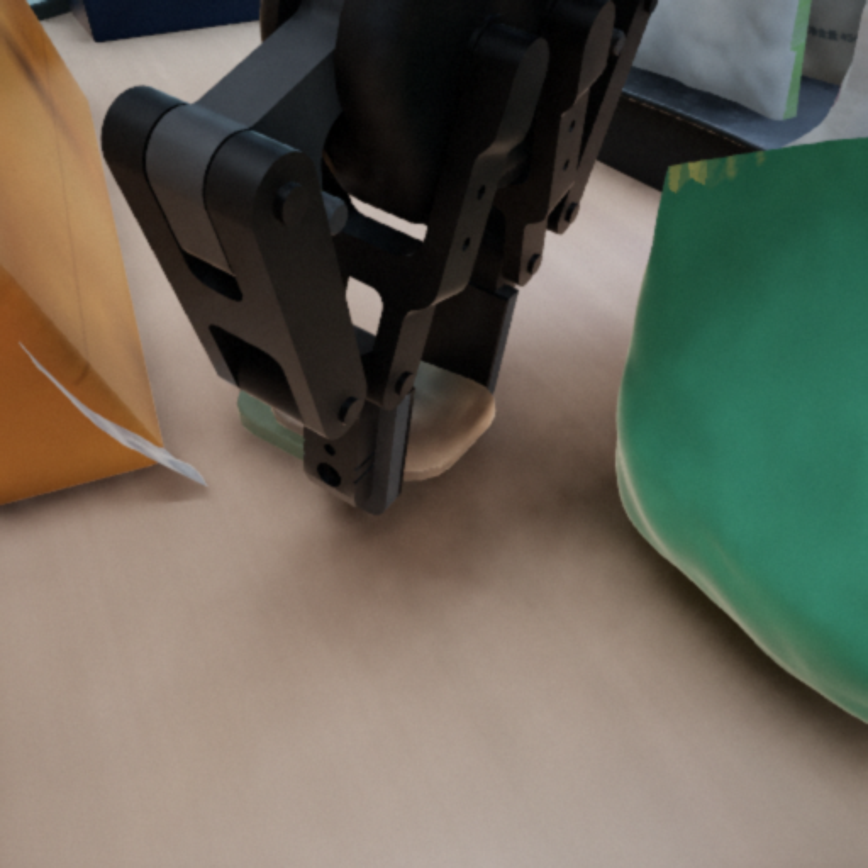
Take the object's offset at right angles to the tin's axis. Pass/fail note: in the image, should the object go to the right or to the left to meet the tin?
To the left

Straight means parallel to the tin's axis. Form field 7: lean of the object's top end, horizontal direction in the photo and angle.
Left, 3°

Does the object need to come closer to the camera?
No.

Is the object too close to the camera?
Yes.

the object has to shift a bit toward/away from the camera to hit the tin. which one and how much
away, 7.8 mm
